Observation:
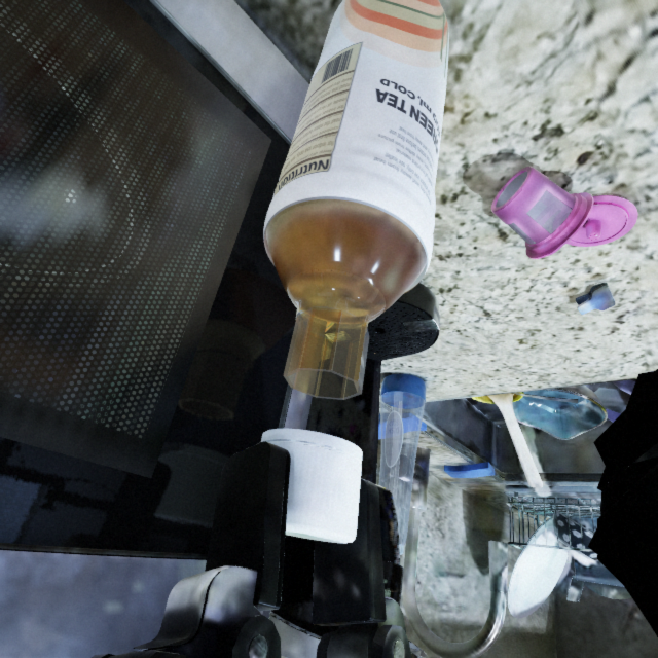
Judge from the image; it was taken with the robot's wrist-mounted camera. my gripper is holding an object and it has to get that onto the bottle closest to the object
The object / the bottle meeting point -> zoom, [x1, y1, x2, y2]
[190, 330, 440, 580]
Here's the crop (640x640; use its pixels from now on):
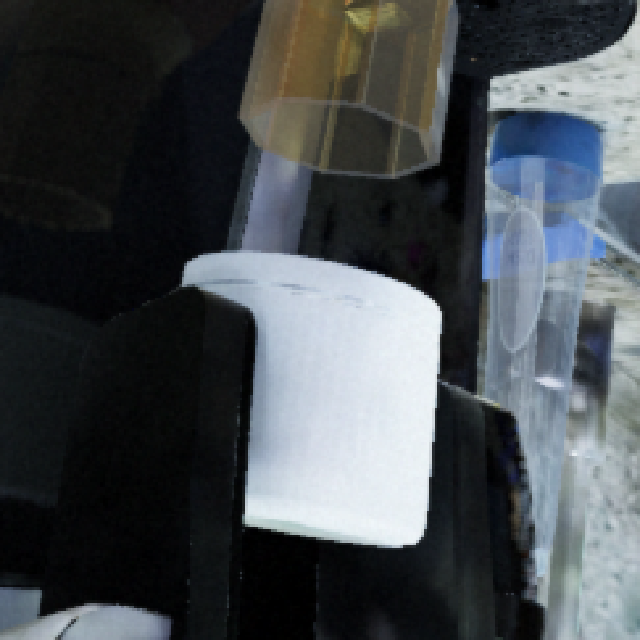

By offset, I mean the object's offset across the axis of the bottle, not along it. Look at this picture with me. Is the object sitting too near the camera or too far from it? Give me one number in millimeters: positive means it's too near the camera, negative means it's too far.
-2.7 mm

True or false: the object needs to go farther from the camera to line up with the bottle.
False
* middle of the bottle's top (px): (339, 140)
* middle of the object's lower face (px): (312, 292)
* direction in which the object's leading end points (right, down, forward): [0.16, -0.86, 0.49]
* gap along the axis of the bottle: 18.6 mm
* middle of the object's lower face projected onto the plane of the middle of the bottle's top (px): (338, 148)
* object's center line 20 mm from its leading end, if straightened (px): (279, 472)
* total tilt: 1°
